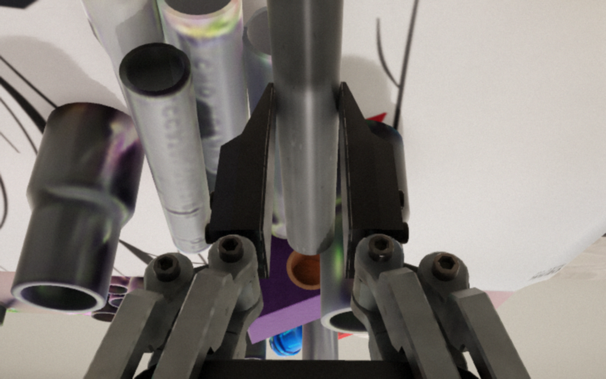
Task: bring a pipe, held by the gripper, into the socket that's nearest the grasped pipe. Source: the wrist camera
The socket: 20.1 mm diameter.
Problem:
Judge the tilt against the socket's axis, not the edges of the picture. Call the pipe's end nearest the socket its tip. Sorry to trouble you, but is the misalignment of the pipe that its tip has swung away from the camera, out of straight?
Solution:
No
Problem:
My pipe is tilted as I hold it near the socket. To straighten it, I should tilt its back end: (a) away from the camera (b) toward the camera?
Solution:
b
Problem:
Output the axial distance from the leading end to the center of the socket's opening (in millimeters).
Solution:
59.8 mm
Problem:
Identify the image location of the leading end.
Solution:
[310, 235]
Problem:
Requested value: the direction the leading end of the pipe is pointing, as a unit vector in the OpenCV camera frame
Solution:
[0.02, 0.60, 0.80]
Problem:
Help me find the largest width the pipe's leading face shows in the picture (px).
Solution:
48 px
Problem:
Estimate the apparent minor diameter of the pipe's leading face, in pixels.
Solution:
40 px
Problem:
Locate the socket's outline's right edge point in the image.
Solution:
[330, 268]
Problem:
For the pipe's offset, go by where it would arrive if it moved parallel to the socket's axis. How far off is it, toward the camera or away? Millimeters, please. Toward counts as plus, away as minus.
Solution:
+12.2 mm
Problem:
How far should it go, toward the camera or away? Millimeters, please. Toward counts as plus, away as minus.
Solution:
-12.2 mm
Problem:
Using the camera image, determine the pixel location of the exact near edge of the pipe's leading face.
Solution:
[307, 255]
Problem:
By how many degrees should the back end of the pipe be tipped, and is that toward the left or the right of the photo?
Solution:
3.8°, toward the right.
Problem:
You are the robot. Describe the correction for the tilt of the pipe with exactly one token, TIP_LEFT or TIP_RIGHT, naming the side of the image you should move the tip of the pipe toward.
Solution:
TIP_LEFT
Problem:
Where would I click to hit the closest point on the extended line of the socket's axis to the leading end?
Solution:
[317, 209]
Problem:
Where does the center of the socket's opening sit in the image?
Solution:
[310, 266]
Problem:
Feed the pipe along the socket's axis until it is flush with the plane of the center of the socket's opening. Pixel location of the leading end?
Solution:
[304, 289]
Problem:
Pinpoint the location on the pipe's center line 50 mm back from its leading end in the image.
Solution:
[308, 155]
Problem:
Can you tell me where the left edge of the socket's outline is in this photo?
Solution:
[291, 264]
